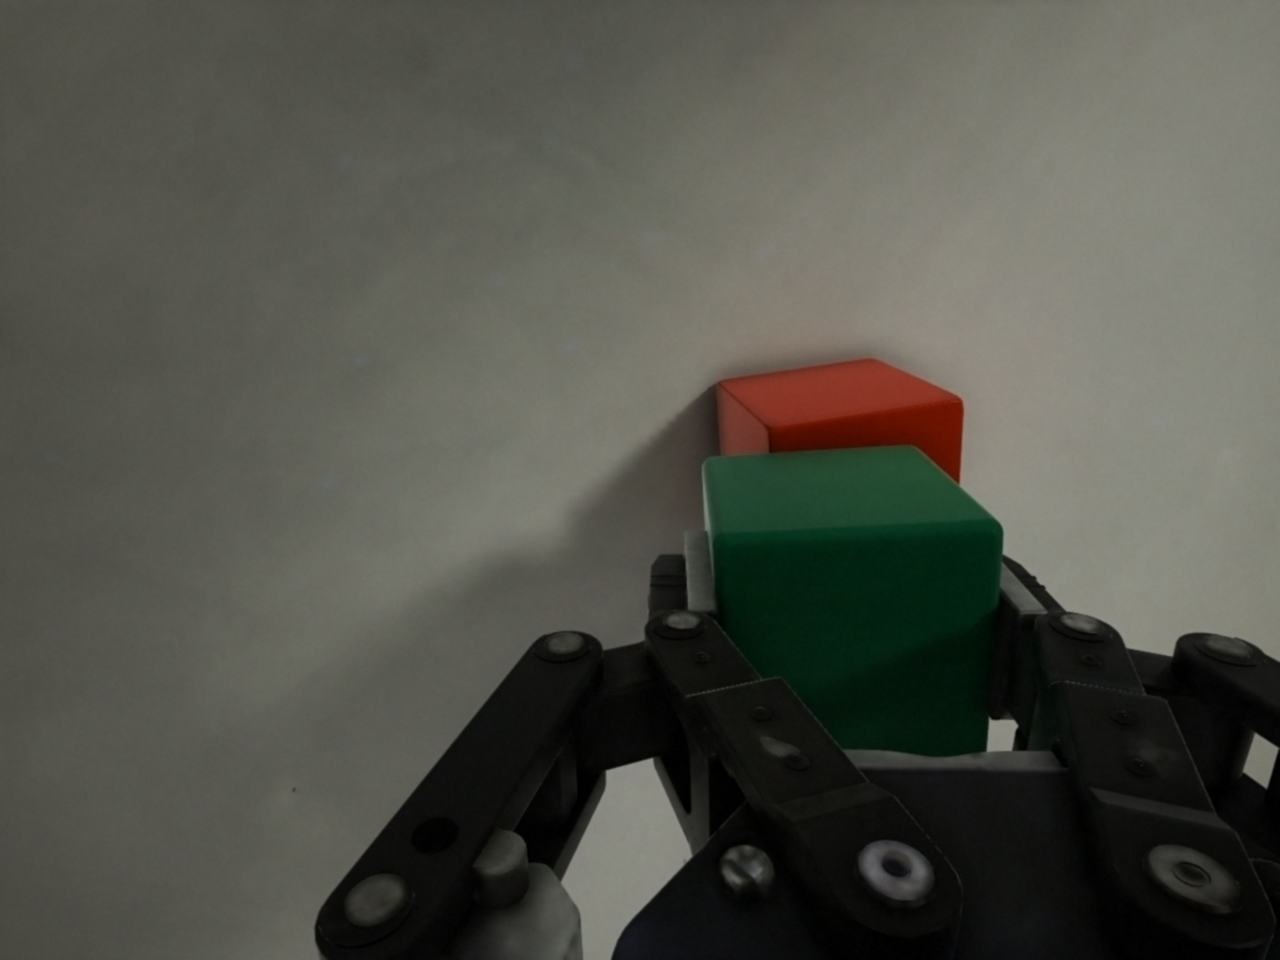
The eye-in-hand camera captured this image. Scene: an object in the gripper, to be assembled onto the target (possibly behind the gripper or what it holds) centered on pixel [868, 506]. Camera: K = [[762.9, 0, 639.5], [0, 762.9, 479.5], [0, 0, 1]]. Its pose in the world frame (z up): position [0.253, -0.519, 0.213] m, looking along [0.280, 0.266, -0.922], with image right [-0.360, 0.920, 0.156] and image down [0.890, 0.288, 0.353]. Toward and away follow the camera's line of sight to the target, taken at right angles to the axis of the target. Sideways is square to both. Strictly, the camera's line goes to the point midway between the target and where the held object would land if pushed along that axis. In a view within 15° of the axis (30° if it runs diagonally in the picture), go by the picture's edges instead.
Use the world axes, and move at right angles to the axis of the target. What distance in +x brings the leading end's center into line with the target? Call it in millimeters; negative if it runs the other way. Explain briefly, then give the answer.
Move right ≈ 17.5 mm, along [-0.91, 0.42, 0.00]
Move away from the camera ≈ 6.4 mm, along [0.42, 0.91, 0.00]
x: 17.5 × -0.91 + 6.4 × 0.42 = -13.2 mm
So: -13.2

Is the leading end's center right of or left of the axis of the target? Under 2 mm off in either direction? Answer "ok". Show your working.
Leading end at (808, 549), target at (868, 506)
Gap along the axis ≈ 6.0 mm
Pushed straight on, it lands at (799, 539)
Its miss has a component of 71.4 px left
Scale that way ≈ 4.08 px/mm
Offset = 71.4 / 4.08 = 17.5 mm
So: Left

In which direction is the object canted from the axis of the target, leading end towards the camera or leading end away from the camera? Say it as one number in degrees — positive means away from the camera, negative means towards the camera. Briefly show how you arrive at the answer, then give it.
If it were straight, the object would be seen about 34° from end-on
It's seen about 25° from end-on
Its rear end leans 34 - 25 = 9° towards the camera, so its leading end points away from the camera
So: +9

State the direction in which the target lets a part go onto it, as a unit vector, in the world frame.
[0.00, 0.00, -1.00]

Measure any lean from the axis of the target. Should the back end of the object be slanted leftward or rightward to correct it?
It should be slanted rightward.

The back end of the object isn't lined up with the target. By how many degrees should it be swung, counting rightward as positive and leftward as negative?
+6°

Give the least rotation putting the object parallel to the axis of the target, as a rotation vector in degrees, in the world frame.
[-12, -2, 0]

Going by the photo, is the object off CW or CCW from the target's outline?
It's off 2° CW.

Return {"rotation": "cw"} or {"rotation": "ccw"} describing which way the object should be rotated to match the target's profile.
{"rotation": "ccw"}
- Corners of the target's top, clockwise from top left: (768, 427), (966, 397), (956, 576), (775, 608)
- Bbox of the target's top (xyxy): [768, 397, 966, 608]
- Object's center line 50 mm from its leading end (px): (854, 661)
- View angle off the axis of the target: 34°
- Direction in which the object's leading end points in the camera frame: [0.05, -0.31, 0.95]
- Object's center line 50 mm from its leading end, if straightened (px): (908, 671)
